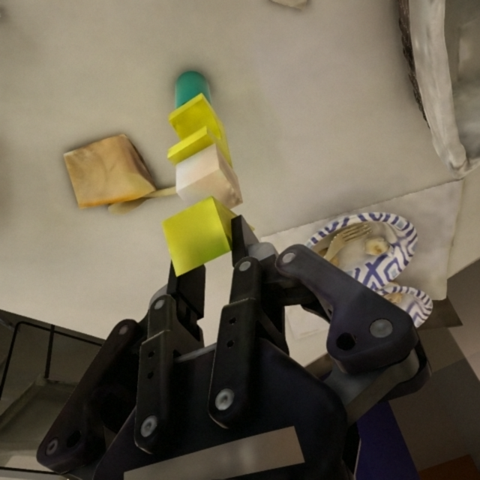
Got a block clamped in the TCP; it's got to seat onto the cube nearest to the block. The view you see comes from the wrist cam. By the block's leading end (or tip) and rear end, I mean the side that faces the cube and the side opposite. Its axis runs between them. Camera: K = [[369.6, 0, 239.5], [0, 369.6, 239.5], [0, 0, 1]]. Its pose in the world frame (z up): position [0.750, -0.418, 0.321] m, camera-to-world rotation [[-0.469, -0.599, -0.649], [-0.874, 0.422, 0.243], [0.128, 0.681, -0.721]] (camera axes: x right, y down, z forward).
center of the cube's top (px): [210, 197]
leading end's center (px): [213, 225]
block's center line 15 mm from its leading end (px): [221, 249]
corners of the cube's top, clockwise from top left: [174, 192], [219, 167], [244, 203], [202, 224]
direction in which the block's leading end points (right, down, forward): [-0.32, -0.88, 0.35]
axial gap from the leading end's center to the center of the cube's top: 16.6 mm
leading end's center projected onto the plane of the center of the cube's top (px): [211, 207]
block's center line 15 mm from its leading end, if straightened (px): [215, 244]
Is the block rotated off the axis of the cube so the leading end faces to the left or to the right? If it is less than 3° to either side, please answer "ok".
left
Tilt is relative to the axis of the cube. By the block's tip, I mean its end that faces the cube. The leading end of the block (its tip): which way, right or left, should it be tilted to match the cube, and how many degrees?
Right, 10.9°
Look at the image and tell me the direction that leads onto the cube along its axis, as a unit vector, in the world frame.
[0.00, 0.00, -1.00]
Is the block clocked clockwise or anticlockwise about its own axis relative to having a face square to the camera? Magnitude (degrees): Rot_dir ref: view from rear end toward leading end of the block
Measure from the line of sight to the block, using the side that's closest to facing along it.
19.1° anticlockwise
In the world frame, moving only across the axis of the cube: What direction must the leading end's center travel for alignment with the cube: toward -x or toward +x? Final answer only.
+x
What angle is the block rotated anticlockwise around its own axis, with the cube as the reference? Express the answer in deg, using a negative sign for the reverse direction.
0.4
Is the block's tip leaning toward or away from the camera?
It's leaning toward the camera.
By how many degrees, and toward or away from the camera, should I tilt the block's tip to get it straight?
24.3 degrees, away from the camera.
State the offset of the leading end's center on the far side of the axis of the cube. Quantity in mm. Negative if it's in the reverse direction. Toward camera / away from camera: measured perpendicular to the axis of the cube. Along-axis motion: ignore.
6.8
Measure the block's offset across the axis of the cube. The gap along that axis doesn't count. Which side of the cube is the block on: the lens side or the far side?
the far side
